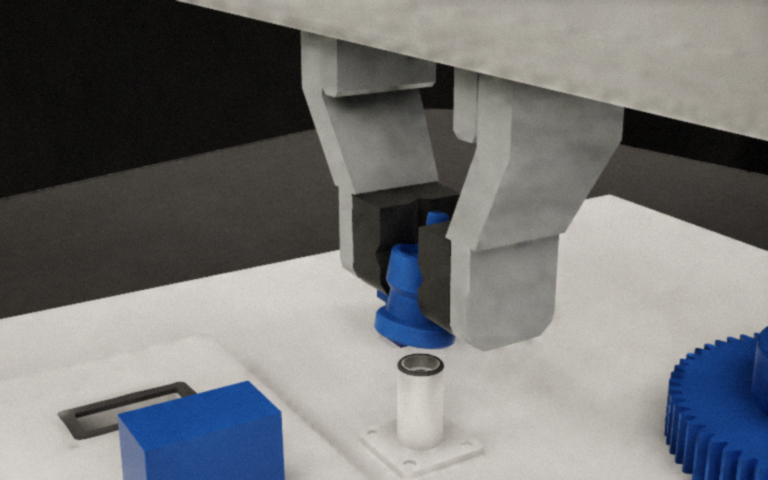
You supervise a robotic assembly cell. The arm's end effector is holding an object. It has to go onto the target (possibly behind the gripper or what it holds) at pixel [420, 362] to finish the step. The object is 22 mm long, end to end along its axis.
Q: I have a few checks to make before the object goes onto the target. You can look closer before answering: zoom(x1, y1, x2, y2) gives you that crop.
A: zoom(330, 160, 600, 430)
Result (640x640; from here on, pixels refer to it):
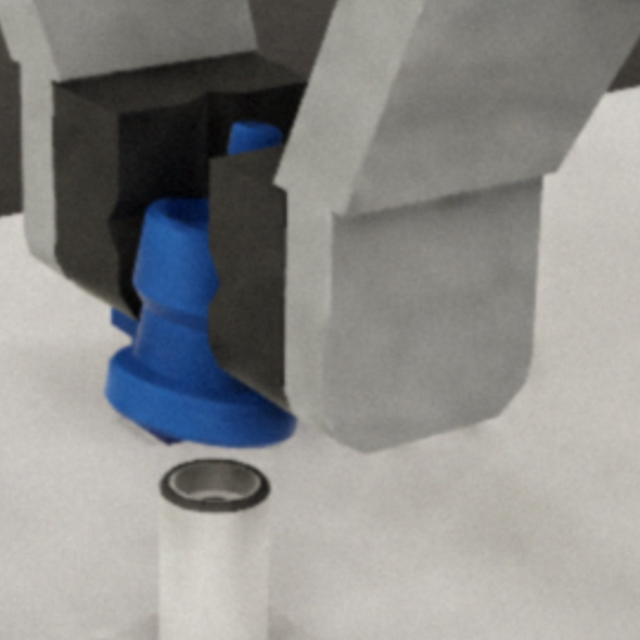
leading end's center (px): [198, 416]
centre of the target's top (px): [215, 481]
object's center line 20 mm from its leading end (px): [251, 156]
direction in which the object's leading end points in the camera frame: [-0.19, 0.96, 0.21]
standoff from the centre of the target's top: 0.006 m
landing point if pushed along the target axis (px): [198, 487]
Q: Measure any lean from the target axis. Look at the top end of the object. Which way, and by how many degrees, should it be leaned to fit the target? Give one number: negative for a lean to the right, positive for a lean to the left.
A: +11°
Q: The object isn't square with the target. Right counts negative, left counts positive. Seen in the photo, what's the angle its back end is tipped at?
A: -11°
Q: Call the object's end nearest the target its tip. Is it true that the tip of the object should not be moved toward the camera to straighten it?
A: Yes
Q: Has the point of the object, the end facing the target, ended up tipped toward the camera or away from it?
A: Toward the camera
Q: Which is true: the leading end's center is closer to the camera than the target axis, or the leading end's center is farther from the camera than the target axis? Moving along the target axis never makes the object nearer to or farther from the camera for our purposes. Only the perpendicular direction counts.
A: closer
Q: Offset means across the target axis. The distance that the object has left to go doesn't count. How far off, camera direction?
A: 1 mm too close to the camera.
